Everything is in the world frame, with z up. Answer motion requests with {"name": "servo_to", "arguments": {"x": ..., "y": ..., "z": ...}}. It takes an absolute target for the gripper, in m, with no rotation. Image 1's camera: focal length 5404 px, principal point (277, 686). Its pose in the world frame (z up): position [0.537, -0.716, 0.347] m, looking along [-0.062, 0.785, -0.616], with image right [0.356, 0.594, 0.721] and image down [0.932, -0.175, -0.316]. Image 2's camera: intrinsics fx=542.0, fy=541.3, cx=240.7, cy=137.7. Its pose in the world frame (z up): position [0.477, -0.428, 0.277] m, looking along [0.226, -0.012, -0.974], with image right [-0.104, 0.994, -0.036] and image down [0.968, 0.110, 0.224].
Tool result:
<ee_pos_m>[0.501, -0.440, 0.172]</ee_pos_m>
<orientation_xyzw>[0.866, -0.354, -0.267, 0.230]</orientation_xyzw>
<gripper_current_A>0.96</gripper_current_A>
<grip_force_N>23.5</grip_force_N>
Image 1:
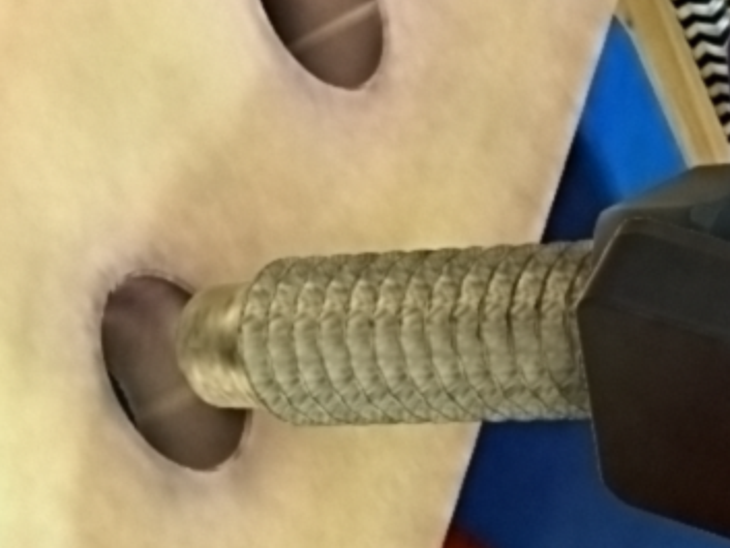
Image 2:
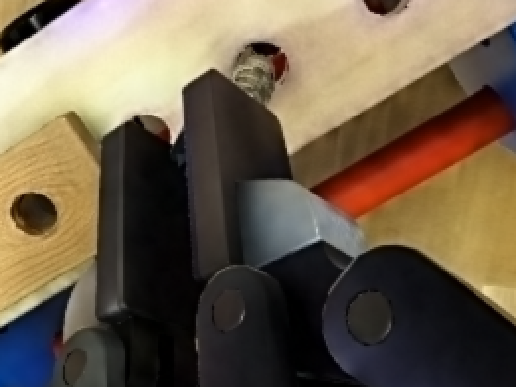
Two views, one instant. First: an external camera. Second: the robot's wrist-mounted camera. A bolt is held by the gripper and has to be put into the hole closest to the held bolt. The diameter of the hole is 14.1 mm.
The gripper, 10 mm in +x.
{"name": "servo_to", "arguments": {"x": 0.511, "y": -0.440, "z": 0.172}}
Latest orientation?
[0.866, -0.354, -0.267, 0.230]
